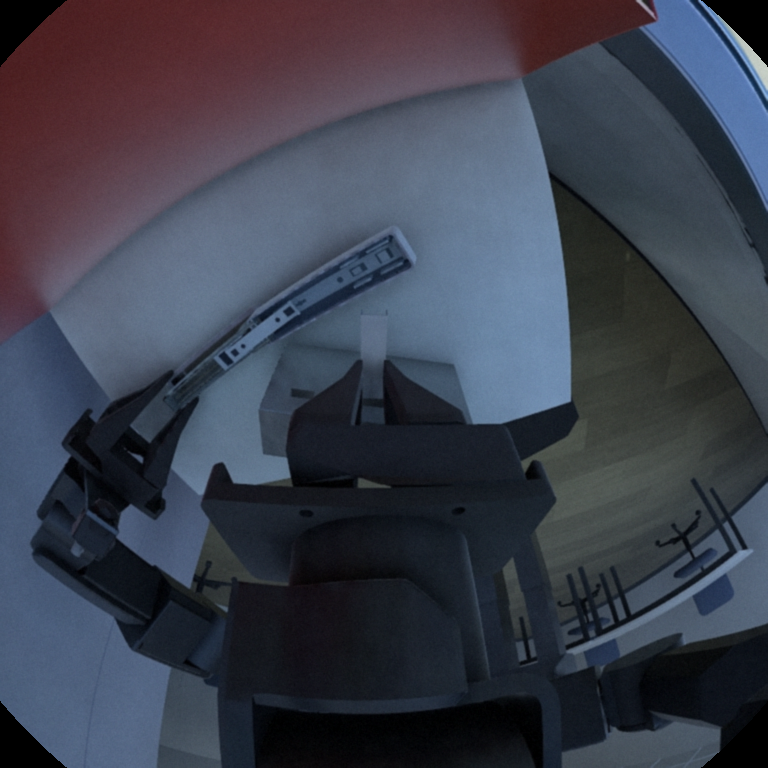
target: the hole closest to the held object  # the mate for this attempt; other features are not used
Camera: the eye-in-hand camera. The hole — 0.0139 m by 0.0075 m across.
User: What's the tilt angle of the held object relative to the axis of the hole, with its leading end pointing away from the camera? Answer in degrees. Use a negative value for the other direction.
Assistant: 1
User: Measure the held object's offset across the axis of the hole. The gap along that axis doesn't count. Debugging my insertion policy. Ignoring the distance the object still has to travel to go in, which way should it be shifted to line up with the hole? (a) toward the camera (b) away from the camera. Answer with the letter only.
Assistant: a
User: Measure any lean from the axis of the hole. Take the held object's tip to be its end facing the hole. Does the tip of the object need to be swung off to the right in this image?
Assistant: No.
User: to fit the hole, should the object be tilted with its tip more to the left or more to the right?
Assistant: left
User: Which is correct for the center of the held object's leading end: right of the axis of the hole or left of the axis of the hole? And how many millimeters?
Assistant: 0 mm
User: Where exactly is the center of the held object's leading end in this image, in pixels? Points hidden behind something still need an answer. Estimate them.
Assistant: (372, 394)
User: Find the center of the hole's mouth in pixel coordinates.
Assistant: (371, 402)
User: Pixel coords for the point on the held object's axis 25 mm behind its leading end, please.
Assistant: (373, 357)
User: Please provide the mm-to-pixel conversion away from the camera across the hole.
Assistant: 1.1
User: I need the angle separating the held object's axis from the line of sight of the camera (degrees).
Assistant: 52
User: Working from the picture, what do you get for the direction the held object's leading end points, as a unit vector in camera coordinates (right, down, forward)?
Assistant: [-0.04, 0.80, 0.59]
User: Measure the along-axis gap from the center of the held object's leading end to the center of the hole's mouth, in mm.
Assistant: 4
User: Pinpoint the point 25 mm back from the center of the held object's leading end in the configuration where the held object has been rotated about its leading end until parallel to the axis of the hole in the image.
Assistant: (379, 357)
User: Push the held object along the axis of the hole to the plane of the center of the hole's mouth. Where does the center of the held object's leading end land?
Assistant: (371, 400)
